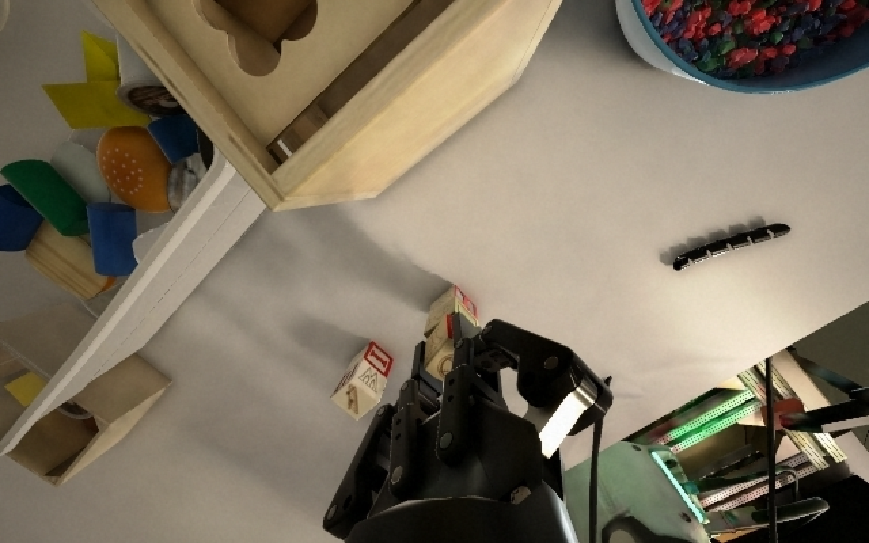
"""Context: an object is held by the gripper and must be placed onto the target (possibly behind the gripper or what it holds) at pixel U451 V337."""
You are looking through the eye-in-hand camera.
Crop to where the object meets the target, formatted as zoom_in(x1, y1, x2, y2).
zoom_in(360, 270, 500, 410)
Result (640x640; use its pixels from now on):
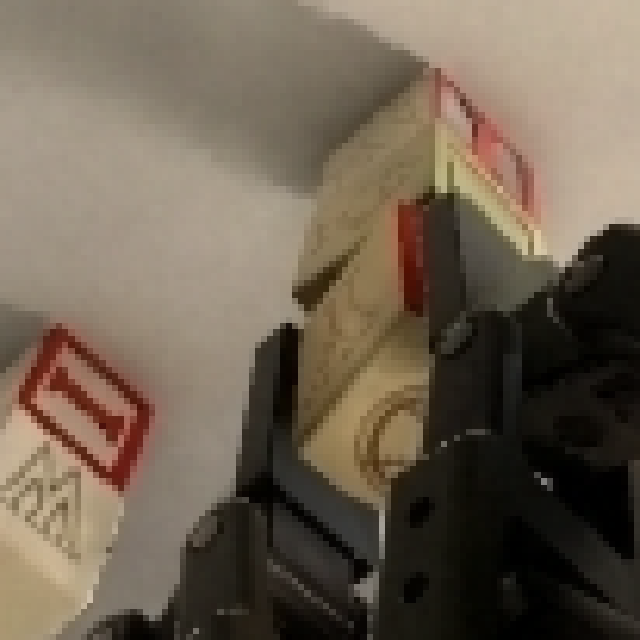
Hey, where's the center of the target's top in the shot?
[420, 306]
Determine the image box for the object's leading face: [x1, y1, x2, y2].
[292, 195, 553, 419]
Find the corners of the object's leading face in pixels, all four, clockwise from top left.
[396, 195], [553, 286], [445, 419], [292, 335]
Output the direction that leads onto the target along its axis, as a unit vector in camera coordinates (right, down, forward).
[0.08, -0.29, 0.95]
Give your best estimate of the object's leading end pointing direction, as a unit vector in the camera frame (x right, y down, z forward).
[0.01, -0.34, 0.94]
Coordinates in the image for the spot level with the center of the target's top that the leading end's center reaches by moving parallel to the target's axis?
[421, 304]
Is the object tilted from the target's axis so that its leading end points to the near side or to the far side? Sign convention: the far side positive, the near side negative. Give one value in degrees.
-3.1
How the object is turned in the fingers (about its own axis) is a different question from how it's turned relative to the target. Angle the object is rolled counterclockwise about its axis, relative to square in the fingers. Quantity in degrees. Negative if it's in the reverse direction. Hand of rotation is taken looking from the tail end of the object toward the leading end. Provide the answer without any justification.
13.7
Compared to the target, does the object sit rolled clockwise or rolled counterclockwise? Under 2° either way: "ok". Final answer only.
counterclockwise
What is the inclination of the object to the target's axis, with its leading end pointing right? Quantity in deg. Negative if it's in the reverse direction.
-4.4
